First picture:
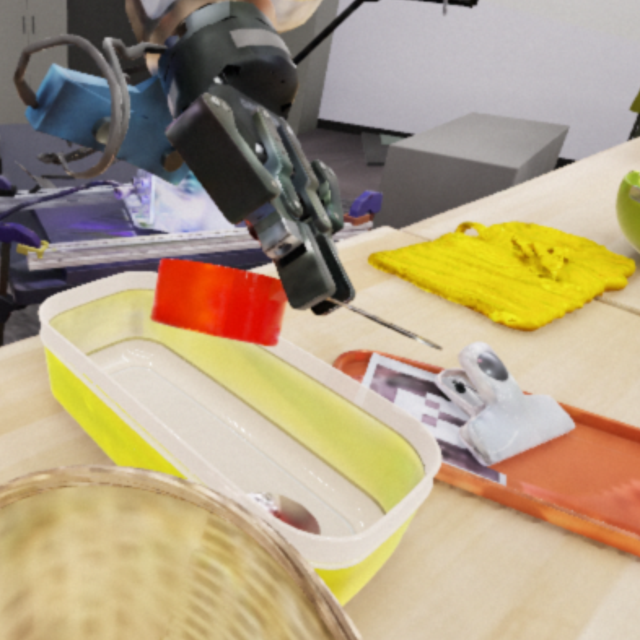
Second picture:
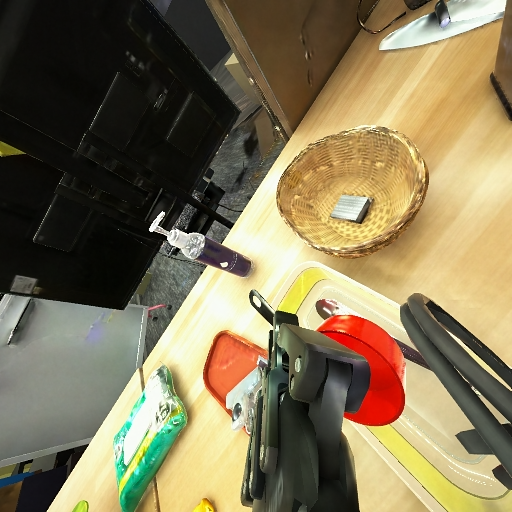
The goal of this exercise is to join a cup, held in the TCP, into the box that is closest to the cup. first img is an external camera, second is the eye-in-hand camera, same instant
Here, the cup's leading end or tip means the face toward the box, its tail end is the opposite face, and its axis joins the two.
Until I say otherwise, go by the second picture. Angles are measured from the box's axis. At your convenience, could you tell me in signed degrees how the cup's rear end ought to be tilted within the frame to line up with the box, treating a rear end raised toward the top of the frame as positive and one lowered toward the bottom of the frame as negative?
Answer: +29.8°
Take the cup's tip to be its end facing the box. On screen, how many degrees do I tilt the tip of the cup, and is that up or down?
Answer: 29.8°, down
